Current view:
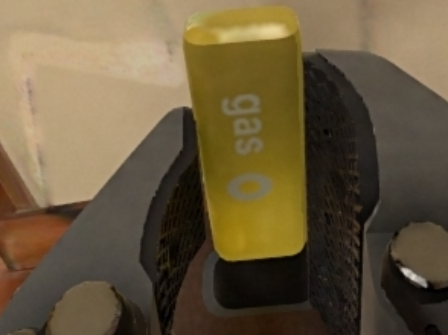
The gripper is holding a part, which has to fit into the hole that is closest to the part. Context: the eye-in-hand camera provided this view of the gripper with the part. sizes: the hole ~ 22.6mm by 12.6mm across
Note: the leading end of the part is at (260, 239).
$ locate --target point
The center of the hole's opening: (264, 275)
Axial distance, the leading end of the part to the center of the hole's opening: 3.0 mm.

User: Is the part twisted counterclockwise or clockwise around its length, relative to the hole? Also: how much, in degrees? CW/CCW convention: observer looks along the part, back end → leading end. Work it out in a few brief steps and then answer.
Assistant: Across its leading end, its midline runs from (216, 243) to (304, 234)
Matched to the hole, that would run from (216, 242) to (304, 235)
So it's rolled about 0°
Answer: 0°

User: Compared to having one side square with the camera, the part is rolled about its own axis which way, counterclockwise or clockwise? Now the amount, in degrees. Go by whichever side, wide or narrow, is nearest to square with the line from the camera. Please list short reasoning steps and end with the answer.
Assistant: Across its leading end, its midline runs from (216, 243) to (304, 234)
Square to the camera, that would run from (216, 244) to (304, 233)
So it's rolled about 1° clockwise
Answer: 1° clockwise

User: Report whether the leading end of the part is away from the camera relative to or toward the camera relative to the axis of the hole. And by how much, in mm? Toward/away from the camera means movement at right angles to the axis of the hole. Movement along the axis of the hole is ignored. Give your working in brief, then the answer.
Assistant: Leading end at (260, 239), hole at (264, 275)
Gap along the axis ≈ 3.0 mm
Pushed straight in, it lands at (261, 247)
Its miss has a component of 28.9 px away from the camera
Scale that way ≈ 4.39 px/mm
Offset = 28.9 / 4.39 = 6.6 mm
Answer: 6.6 mm away

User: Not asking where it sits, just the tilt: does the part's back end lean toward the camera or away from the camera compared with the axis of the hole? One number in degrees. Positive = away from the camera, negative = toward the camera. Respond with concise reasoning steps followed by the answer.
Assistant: If it were straight, the part would be seen about 33° from end-on
It's seen about 34° from end-on
Its back end leans 34 - 33 = 1° away from the camera, so its leading end points toward the camera
Answer: +1

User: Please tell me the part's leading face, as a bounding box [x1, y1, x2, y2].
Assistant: [216, 215, 305, 264]

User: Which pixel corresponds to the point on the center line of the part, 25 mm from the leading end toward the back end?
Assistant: (253, 163)

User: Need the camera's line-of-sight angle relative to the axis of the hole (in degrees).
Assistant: 30

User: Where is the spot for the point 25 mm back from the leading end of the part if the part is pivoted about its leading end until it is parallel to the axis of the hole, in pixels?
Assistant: (253, 164)
